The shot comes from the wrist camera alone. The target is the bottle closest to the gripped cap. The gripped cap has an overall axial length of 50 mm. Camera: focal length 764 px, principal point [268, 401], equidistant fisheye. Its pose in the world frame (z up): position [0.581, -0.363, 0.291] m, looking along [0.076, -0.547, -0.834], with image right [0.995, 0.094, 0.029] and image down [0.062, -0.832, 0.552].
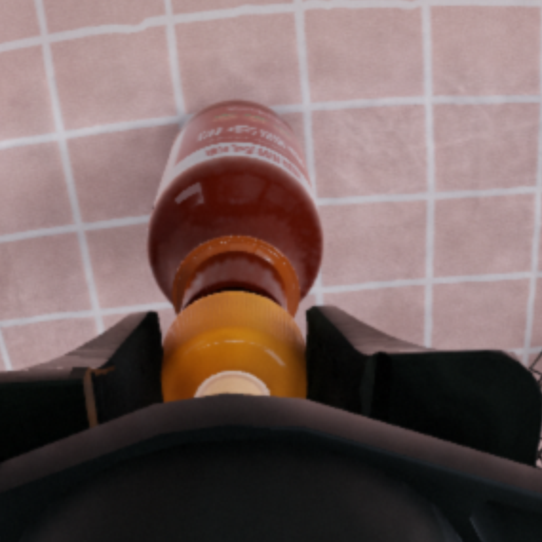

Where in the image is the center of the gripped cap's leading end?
[233, 357]

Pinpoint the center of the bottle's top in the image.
[233, 330]

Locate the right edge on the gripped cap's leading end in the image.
[305, 358]

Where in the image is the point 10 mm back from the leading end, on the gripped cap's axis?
[234, 378]

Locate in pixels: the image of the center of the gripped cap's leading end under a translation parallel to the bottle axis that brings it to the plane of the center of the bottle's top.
[234, 347]

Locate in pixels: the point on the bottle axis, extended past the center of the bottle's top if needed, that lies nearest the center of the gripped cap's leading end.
[233, 339]

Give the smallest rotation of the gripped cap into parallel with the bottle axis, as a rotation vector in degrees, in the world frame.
[4, -1, 0]

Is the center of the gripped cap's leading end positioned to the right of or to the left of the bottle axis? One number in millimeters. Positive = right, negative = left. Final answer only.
0

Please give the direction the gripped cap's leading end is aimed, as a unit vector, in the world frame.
[-0.01, -0.07, -1.00]

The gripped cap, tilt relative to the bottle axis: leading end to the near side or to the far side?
Far side

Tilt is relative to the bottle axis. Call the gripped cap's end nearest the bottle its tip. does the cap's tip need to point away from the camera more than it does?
no

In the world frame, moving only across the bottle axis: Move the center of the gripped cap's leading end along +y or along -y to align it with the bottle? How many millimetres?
5 mm +y

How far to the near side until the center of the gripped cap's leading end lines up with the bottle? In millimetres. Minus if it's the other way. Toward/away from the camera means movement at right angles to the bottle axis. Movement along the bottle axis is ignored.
5

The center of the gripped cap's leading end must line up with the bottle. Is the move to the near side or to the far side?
Near side
